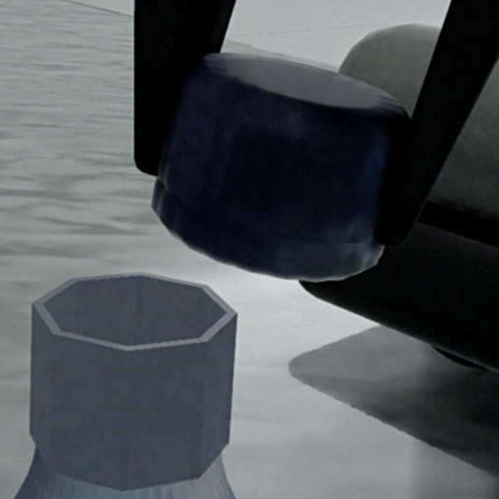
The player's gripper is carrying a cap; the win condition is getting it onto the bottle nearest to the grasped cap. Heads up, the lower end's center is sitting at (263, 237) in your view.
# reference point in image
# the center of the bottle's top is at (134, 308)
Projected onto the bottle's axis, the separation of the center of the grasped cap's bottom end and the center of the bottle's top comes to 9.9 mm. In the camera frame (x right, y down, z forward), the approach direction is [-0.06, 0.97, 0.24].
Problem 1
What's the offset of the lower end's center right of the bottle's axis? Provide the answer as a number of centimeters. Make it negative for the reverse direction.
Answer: 1.81
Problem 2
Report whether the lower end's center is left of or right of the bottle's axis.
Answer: Right
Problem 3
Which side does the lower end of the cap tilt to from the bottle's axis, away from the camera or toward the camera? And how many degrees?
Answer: Away, 1°
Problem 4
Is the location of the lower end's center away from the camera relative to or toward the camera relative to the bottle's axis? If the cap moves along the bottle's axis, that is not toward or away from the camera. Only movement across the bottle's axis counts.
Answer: Away
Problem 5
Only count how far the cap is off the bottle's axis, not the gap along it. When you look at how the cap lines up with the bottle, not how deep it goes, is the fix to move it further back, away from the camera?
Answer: No
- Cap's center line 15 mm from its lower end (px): (286, 141)
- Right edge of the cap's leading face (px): (373, 260)
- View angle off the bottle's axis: 68°
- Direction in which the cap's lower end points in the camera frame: [-0.22, 0.94, 0.25]
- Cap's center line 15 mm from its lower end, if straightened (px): (269, 138)
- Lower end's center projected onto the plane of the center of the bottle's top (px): (258, 300)
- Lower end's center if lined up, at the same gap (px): (137, 243)
